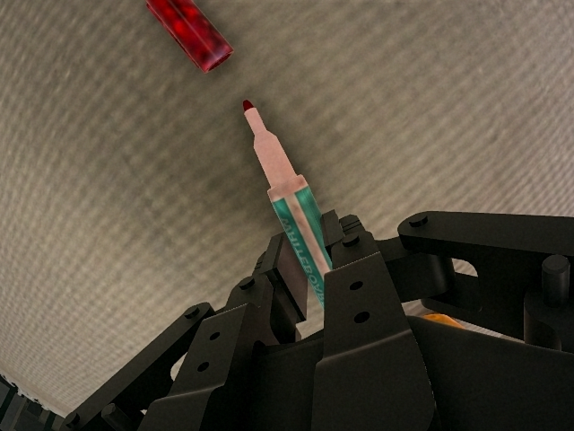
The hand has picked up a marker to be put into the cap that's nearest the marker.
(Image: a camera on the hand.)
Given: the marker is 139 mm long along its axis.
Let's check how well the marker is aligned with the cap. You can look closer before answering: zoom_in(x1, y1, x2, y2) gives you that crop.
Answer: zoom_in(180, 10, 340, 170)
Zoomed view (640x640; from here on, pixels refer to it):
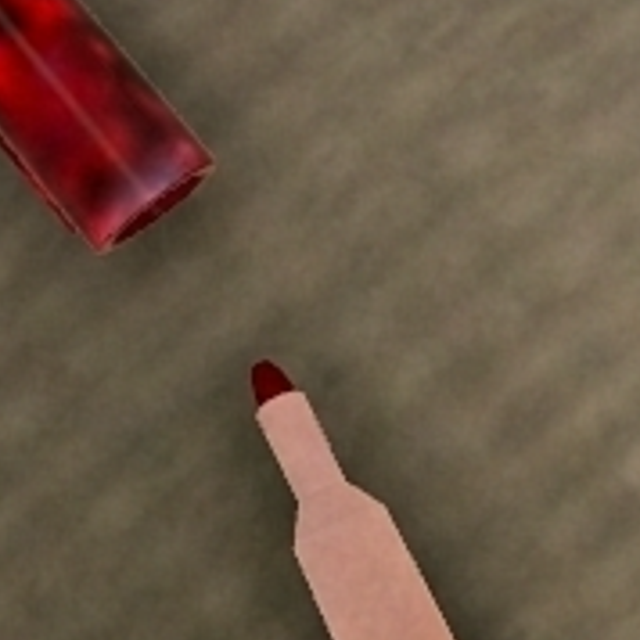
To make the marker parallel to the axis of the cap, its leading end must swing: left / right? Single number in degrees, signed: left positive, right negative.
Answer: 11
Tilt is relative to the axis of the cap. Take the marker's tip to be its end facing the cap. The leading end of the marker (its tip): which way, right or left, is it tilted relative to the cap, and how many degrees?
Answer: Right, 11°
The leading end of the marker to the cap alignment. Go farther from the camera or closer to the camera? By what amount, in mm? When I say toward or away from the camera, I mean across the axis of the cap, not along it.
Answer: Can't tell exactly from this view: probably between 4.0 mm closer and 9.0 mm farther. I'd look again from closer, or from another side.
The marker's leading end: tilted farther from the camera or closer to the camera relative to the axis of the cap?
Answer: farther
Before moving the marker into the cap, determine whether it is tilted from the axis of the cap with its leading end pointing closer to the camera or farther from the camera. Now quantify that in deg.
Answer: farther, 18 deg
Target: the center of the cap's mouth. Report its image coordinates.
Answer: (158, 209)
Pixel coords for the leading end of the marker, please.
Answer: (260, 364)
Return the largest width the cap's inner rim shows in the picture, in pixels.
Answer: 113 px
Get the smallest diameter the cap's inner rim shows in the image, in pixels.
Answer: 14 px
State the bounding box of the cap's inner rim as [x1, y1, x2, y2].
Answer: [113, 174, 203, 243]
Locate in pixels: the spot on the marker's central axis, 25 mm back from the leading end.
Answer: (365, 582)
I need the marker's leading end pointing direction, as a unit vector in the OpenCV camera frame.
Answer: [-0.43, -0.90, -0.12]
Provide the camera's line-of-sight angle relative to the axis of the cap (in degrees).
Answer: 82 deg
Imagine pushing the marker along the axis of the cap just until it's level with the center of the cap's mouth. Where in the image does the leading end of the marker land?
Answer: (142, 216)
